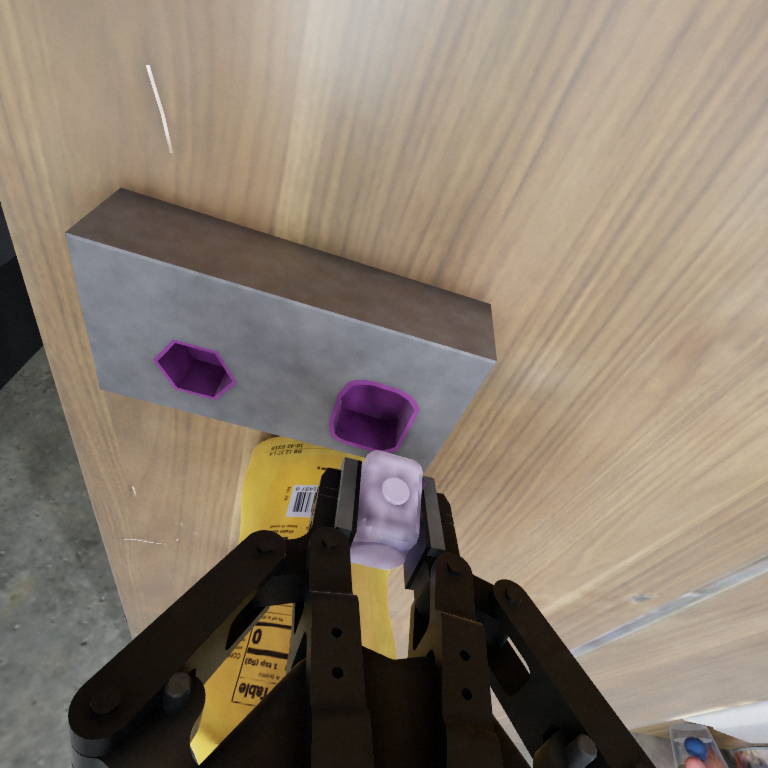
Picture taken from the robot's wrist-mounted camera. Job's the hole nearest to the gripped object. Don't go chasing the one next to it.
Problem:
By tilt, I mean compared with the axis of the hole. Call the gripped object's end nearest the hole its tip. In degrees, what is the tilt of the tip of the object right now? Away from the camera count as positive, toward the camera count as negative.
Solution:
-3.5°
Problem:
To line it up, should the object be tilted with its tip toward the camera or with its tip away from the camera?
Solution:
Tilt it 3.5° with its tip away from the camera.
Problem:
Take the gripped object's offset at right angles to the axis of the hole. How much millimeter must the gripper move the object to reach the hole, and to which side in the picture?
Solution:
8.7 mm to the left
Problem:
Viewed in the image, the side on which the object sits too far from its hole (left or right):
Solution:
Right
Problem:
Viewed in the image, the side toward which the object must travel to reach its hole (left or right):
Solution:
Left
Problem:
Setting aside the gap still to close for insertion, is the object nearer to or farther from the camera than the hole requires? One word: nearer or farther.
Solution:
farther
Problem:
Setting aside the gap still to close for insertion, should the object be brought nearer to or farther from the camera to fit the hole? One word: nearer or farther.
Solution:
nearer
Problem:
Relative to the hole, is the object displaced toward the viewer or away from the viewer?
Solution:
Away from the viewer
